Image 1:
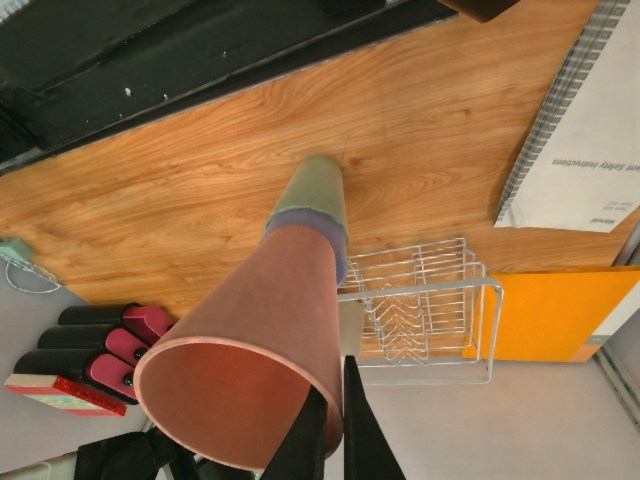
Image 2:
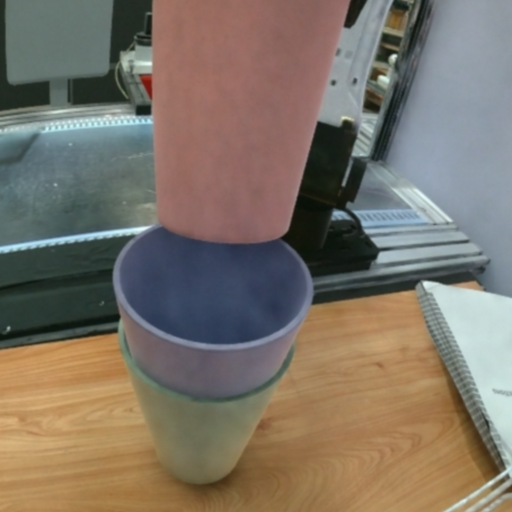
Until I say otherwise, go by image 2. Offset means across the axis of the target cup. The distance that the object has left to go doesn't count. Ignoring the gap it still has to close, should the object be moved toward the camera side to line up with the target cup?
Yes
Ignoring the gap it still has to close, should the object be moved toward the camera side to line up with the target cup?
Yes
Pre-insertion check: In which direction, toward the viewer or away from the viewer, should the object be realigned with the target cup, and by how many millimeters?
Toward the viewer, 25 mm
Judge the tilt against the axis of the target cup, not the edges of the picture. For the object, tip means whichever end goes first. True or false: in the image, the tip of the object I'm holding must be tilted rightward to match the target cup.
False
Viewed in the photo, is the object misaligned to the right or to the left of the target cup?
Right
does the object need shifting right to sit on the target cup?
no
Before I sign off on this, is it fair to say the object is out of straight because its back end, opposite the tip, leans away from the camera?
Yes
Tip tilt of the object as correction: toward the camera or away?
As correction, the tip should be tilted 16.7° away from the camera.
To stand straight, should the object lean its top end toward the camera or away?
toward
